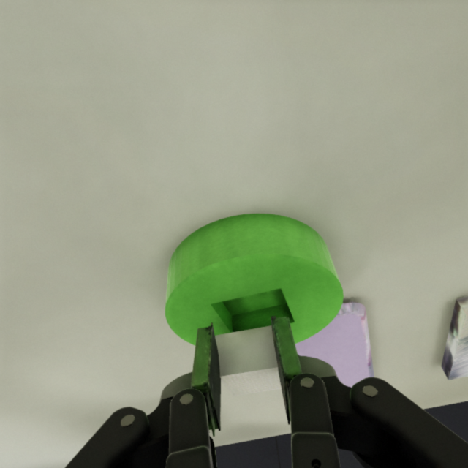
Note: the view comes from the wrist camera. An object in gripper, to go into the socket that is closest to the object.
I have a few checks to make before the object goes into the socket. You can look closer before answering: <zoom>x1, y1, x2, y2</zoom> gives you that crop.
<zoom>160, 250, 350, 440</zoom>
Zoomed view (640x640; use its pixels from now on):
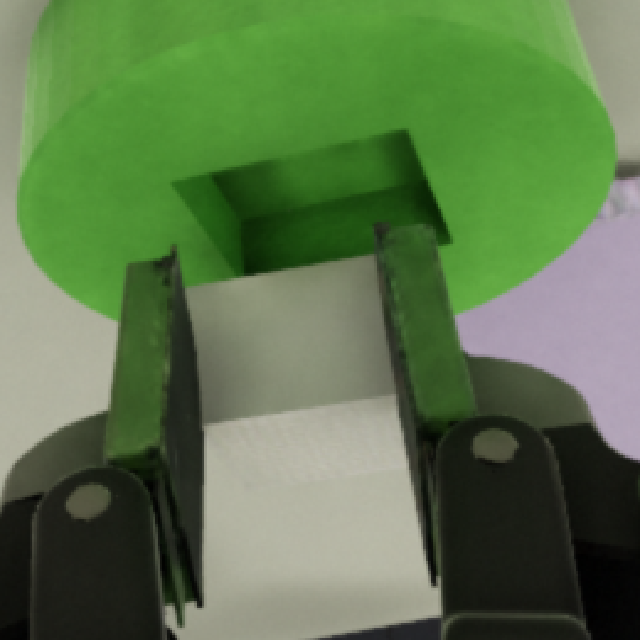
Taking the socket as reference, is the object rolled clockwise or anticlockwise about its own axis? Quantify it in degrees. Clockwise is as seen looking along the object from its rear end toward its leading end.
Clockwise, 3 degrees
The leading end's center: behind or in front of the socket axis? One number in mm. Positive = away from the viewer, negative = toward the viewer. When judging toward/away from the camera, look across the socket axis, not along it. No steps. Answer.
13.9
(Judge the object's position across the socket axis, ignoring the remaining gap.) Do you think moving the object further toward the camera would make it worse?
No
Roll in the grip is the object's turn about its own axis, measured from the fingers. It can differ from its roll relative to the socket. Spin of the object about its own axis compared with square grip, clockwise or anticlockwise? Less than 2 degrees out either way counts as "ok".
Anticlockwise
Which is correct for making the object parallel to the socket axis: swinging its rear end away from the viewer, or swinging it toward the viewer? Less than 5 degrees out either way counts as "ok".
ok
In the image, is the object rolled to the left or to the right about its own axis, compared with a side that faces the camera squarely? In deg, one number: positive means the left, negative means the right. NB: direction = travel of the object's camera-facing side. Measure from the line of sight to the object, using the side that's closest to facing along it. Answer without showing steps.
8
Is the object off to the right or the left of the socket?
It's off to the left.
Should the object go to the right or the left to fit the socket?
It should go to the right.
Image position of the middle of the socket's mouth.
(319, 214)
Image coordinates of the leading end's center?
(302, 310)
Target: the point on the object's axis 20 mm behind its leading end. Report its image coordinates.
(317, 444)
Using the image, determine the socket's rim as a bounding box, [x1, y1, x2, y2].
[171, 126, 452, 288]
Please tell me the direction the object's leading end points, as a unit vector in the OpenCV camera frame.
[-0.07, -0.72, 0.68]
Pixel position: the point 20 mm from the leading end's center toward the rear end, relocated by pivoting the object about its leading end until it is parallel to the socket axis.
(317, 442)
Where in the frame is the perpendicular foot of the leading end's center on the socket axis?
(325, 262)
